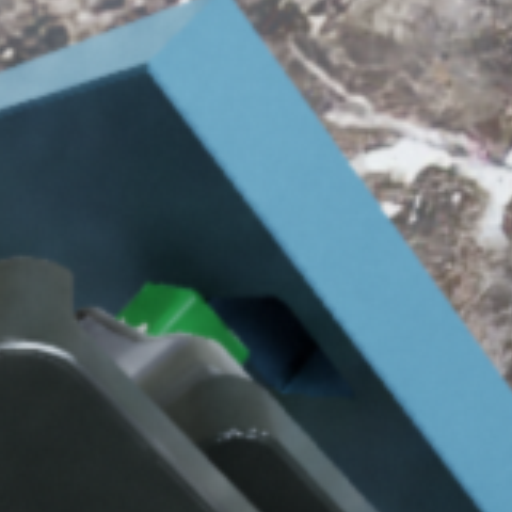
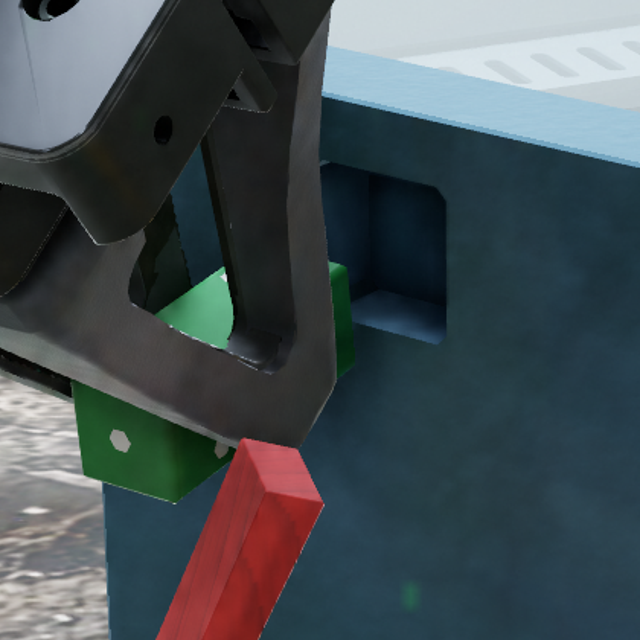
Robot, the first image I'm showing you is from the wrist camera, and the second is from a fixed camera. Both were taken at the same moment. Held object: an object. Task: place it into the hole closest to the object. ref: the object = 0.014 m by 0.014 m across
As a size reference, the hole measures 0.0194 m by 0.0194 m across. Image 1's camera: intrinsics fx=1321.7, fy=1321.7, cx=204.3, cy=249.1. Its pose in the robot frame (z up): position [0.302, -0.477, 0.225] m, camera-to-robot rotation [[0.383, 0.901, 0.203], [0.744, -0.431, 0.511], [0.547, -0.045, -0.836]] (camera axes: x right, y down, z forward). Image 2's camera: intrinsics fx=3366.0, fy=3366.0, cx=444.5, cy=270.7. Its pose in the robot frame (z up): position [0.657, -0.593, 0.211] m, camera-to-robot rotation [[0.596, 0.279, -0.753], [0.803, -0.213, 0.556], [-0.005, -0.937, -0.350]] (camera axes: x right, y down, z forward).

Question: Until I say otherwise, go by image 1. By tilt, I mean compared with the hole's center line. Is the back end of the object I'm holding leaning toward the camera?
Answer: No.
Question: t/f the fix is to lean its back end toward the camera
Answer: true
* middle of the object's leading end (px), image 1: [200, 315]
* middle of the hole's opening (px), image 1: [278, 347]
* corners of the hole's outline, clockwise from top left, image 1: [200, 297], [280, 295], [360, 399], [275, 392]
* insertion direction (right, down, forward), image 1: [0.60, -0.67, 0.43]
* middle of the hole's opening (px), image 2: [379, 252]
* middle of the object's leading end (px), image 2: [307, 303]
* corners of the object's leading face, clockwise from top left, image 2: [254, 238], [352, 262], [361, 367], [265, 342]
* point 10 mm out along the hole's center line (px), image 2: [326, 276]
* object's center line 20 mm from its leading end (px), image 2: [206, 377]
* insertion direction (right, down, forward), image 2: [0.60, -0.28, 0.75]
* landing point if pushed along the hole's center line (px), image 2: [322, 296]
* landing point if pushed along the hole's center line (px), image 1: [212, 302]
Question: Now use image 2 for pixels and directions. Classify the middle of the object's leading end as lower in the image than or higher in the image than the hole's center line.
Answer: lower
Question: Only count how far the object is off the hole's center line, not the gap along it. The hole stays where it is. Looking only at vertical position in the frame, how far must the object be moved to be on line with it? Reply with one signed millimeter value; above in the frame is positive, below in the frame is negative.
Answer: +1.9 mm
